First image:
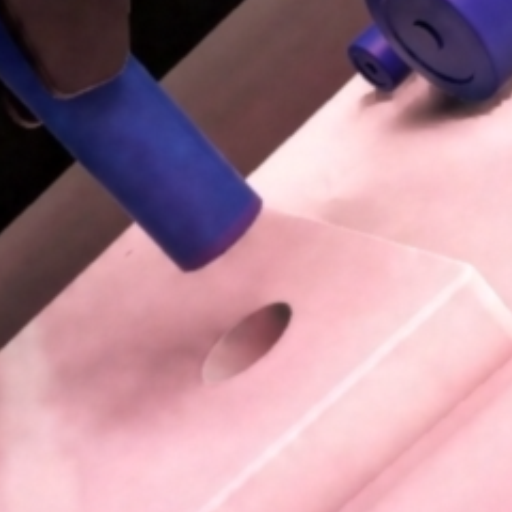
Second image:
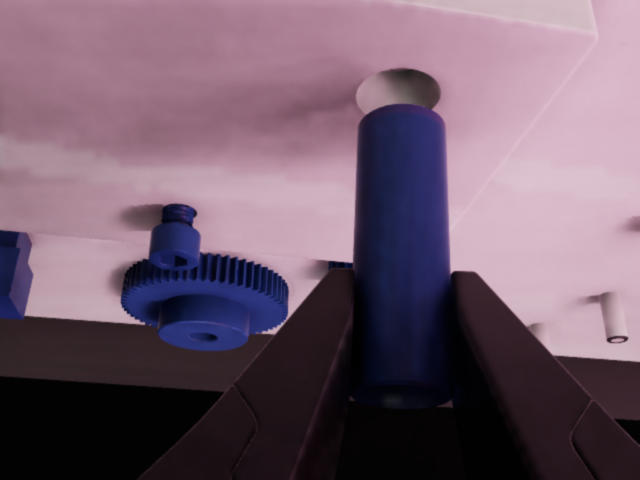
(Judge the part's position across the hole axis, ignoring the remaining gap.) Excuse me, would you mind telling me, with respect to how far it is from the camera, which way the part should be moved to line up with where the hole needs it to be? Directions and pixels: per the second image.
Farther from the camera
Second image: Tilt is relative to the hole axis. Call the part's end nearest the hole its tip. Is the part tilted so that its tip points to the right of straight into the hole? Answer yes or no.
yes
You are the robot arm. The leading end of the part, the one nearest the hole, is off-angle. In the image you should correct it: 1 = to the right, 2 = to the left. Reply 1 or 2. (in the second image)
2
